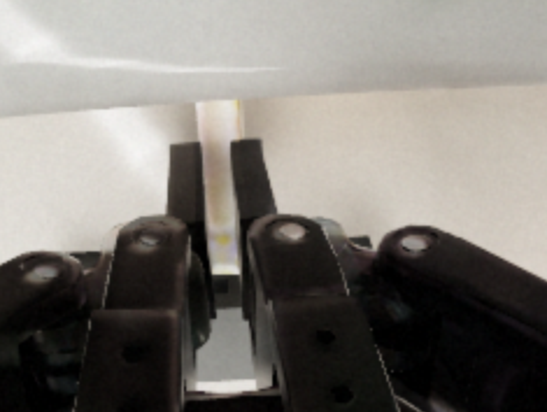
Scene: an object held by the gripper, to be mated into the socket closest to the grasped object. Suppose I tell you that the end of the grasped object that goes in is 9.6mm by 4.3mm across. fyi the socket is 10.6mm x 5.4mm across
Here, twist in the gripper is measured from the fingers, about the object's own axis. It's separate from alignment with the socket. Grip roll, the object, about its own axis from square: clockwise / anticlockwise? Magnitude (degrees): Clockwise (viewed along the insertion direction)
clockwise, 12°
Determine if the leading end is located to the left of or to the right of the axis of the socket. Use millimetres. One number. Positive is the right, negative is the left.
6.1
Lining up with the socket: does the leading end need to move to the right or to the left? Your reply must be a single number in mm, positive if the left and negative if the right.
6.1
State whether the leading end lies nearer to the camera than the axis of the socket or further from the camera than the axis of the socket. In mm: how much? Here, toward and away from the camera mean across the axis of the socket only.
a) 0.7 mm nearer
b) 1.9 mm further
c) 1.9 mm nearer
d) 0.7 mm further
b
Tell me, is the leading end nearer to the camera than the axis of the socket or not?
no
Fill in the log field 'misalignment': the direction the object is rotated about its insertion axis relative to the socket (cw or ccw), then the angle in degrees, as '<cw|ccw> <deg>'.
cw 11
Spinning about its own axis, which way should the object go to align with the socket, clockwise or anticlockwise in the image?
It should go anticlockwise.
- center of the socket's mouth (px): (206, 287)
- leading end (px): (230, 270)
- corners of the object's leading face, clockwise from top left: (212, 264), (251, 266), (248, 277), (209, 274)
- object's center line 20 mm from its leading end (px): (224, 198)
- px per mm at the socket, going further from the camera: 2.6
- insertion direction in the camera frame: [0.08, 0.88, 0.47]
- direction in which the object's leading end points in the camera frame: [0.08, 0.89, 0.45]
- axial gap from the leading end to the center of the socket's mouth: 3.0 mm
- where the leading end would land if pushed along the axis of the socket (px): (231, 280)
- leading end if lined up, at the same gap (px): (205, 277)
